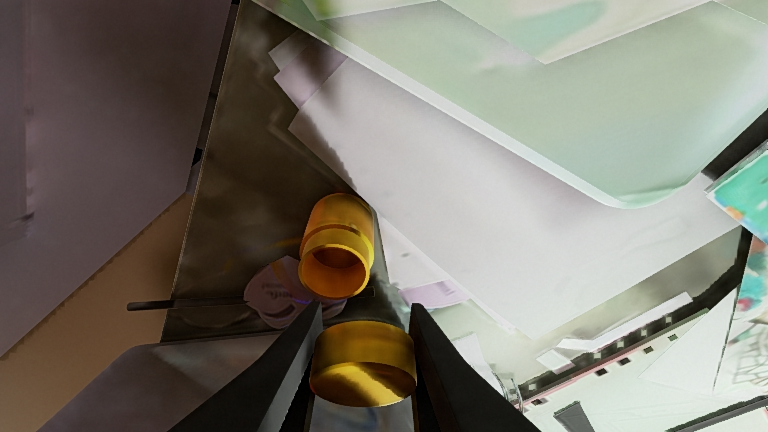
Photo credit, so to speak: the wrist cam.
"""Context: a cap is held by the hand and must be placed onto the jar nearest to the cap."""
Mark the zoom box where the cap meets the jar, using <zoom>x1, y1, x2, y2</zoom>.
<zoom>260, 220, 460, 420</zoom>
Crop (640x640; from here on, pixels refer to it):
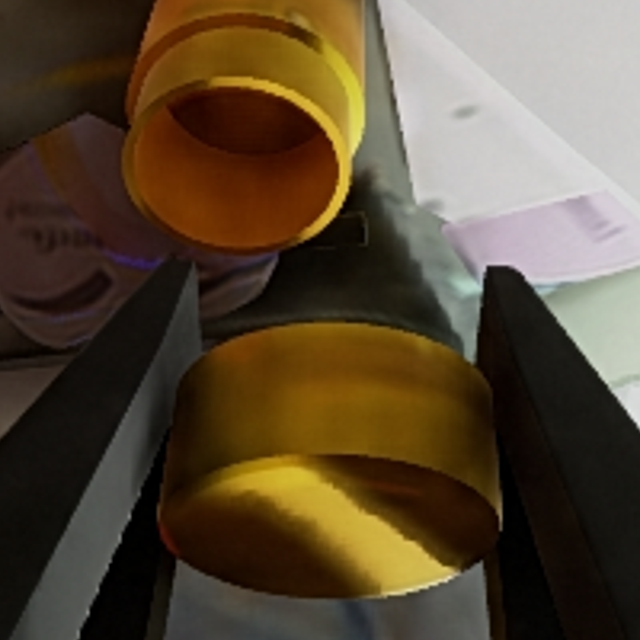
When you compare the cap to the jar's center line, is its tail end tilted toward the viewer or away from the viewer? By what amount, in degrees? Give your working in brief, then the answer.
If it were straight, the cap would be seen about 51° from end-on
It's seen about 62° from end-on
Its tail end leans 62 - 51 = 11° away from the viewer, so its leading end points toward the viewer
Answer: Away, 11°
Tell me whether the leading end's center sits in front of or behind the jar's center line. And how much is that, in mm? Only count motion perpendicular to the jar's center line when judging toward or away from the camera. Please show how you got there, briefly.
Leading end at [335, 409], jar at [236, 170]
Gap along the axis ≈ 26.3 mm
Pushed straight on, it lands at [341, 212]
Its miss has a component of 33.5 px away from the viewer
Scale that way ≈ 7.12 px/mm
Offset = 33.5 / 7.12 = 4.7 mm
Answer: Behind, 4.7 mm
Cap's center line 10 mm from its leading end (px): [330, 523]
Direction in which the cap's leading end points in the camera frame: [-0.01, -0.66, 0.75]
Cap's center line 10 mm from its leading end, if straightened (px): [331, 510]
